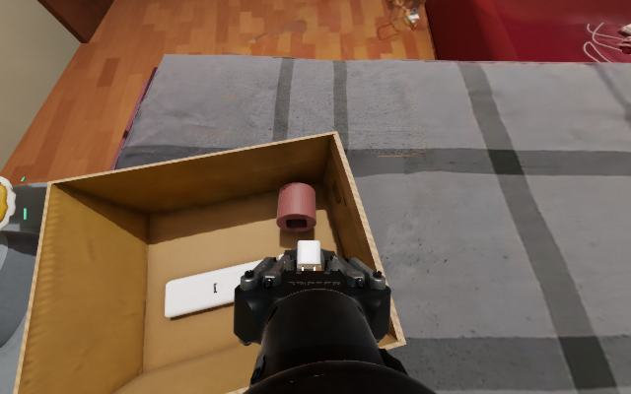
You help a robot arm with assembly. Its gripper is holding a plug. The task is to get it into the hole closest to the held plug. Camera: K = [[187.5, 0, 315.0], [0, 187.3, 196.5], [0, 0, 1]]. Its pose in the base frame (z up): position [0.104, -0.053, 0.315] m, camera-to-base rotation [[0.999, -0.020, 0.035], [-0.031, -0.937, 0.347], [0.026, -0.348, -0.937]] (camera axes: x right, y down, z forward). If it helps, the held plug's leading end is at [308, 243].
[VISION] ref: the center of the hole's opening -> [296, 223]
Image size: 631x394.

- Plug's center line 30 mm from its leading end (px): [308, 268]
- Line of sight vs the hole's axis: 63°
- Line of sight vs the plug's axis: 71°
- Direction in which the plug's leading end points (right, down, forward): [-0.01, -0.84, 0.55]
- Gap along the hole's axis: 32.2 mm
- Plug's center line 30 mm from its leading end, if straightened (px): [309, 268]
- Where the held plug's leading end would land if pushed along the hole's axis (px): [308, 219]
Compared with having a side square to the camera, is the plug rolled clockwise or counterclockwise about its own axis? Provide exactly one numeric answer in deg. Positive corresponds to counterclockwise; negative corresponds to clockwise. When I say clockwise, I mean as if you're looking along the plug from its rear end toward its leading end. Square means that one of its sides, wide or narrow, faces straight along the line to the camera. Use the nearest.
-3
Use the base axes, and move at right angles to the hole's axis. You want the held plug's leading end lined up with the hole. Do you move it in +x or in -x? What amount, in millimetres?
-x, 16.0 mm
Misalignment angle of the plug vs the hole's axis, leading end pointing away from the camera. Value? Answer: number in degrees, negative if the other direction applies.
-2
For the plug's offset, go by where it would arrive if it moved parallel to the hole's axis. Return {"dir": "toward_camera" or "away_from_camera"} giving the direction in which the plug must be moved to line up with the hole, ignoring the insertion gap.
{"dir": "away_from_camera"}
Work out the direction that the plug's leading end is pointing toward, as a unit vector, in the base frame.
[0.02, 0.97, -0.22]
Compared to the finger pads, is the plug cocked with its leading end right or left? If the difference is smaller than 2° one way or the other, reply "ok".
ok
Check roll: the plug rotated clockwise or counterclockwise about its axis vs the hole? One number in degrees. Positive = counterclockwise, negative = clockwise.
-4
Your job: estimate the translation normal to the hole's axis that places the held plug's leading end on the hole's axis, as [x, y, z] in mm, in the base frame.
[-16.0, -2.7, -10.4]
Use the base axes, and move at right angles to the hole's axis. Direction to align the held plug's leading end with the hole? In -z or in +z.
-z
